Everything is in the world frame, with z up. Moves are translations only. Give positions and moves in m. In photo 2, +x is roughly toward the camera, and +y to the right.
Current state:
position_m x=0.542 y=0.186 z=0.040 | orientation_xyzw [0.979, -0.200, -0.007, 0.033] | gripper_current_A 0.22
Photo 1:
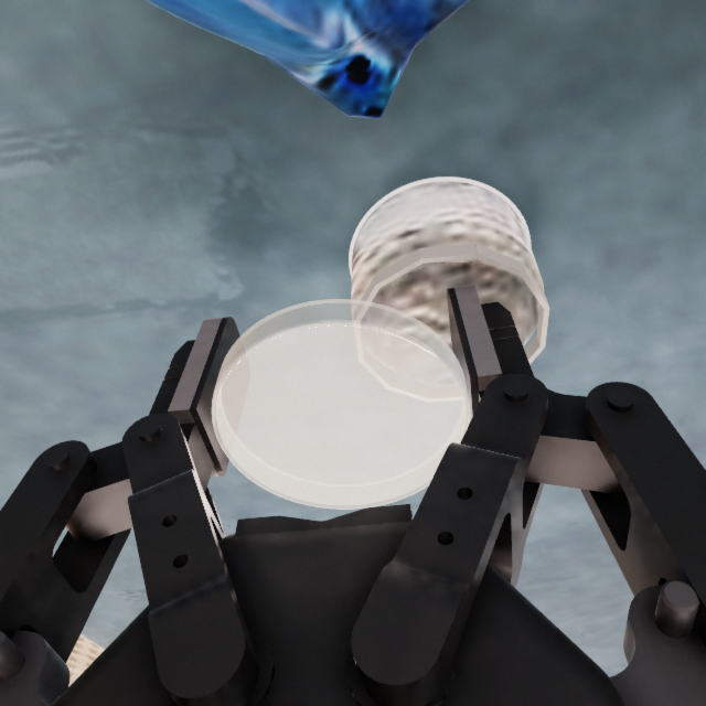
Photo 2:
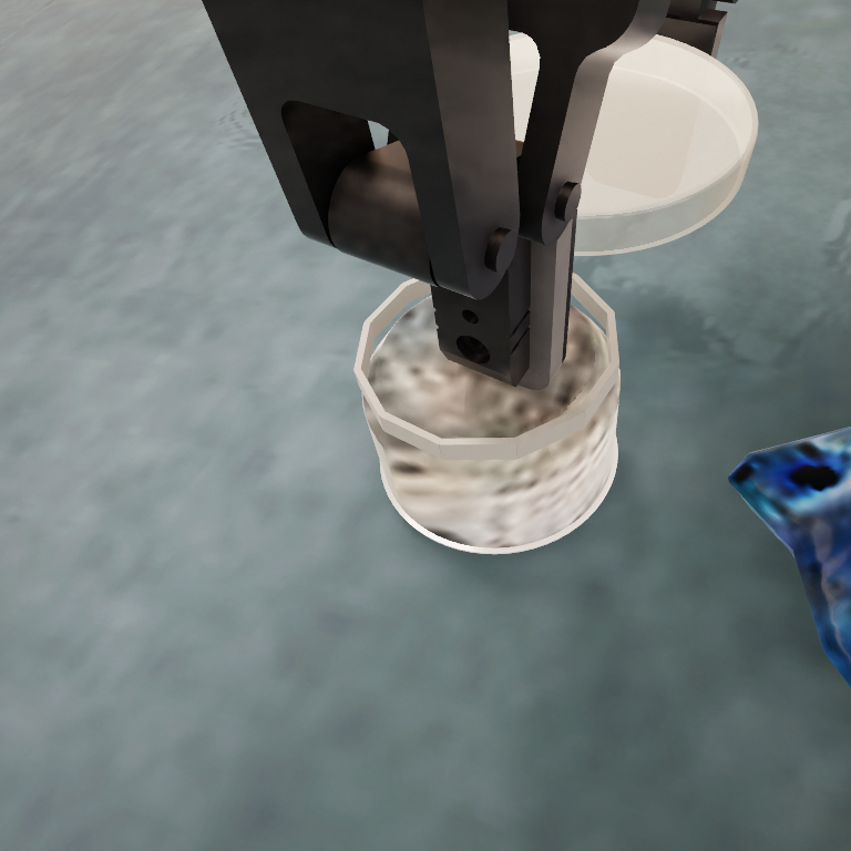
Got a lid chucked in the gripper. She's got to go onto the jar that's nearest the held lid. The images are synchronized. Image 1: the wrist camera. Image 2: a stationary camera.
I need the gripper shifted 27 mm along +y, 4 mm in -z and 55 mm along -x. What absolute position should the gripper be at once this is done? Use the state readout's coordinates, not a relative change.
x=0.487 y=0.213 z=0.036

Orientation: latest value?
[0.979, -0.200, -0.007, 0.033]
